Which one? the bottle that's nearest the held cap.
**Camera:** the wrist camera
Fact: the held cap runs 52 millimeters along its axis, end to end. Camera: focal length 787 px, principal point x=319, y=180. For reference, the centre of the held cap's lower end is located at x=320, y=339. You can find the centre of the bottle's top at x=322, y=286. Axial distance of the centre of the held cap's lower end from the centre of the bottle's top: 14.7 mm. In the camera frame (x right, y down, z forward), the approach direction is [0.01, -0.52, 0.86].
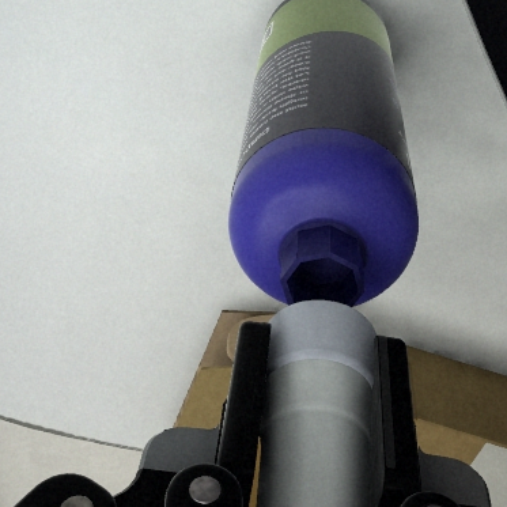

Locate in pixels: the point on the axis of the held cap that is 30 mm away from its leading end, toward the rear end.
x=313, y=460
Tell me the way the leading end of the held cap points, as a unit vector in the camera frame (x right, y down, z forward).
[0.04, -0.59, 0.80]
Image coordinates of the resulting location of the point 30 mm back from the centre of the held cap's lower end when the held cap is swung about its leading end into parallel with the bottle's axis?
x=318, y=451
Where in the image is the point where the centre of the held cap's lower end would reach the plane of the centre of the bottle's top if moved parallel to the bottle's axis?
x=320, y=296
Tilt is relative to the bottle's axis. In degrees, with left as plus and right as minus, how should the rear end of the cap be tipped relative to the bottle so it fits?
-2°
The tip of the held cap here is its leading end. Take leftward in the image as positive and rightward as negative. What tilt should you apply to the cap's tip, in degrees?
2°
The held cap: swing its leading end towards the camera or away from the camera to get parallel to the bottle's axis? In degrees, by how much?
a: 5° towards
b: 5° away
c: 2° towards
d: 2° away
b
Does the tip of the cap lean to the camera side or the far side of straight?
It leans to the camera side, by 5°.
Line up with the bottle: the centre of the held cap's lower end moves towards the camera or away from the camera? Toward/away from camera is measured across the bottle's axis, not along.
towards
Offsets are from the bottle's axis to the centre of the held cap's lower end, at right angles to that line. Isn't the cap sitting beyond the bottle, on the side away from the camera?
Yes
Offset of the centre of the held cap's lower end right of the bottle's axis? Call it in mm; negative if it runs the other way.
-0.4
